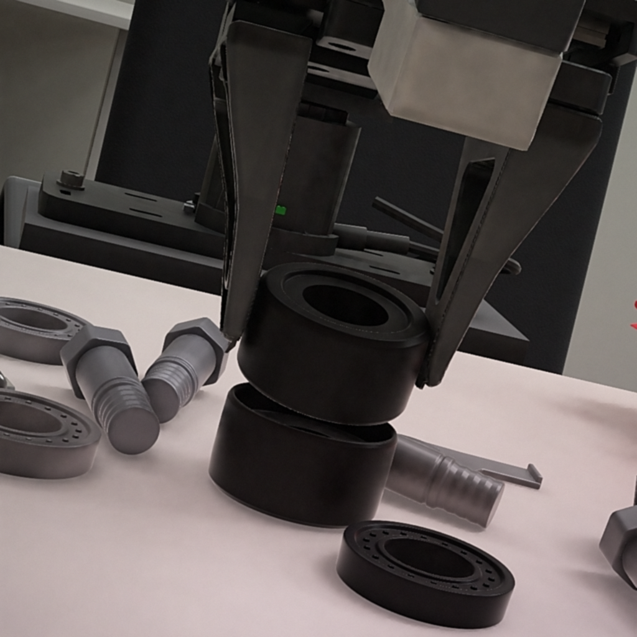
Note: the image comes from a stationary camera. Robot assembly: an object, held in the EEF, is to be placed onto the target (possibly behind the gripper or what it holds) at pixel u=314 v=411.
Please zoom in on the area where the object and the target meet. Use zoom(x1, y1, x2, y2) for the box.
zoom(210, 260, 480, 530)
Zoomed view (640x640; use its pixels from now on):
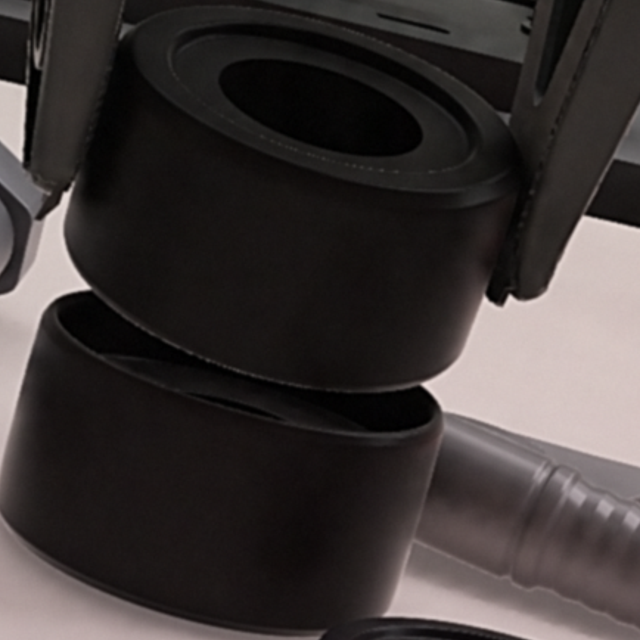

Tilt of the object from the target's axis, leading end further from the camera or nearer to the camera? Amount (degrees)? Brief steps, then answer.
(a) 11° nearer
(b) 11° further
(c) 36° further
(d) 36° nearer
If it were straight, the object would be seen about 77° from end-on
It's seen about 66° from end-on
Its upper end leans 77 - 66 = 11° nearer to the camera, so its leading end points further from the camera
Answer: b

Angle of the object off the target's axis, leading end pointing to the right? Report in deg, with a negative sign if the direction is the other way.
-2

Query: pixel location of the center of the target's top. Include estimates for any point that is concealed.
[245, 358]

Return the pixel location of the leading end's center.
[262, 287]

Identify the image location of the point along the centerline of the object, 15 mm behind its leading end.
[302, 164]

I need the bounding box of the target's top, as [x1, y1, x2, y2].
[48, 286, 444, 436]

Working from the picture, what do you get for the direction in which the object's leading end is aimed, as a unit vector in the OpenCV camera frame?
[-0.28, 0.88, 0.38]

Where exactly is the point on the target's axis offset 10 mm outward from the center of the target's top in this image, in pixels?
[270, 270]

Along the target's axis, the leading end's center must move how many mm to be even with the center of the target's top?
8.0 mm

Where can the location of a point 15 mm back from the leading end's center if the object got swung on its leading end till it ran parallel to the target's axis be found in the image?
[299, 155]

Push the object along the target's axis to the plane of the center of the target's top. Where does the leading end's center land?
[243, 357]
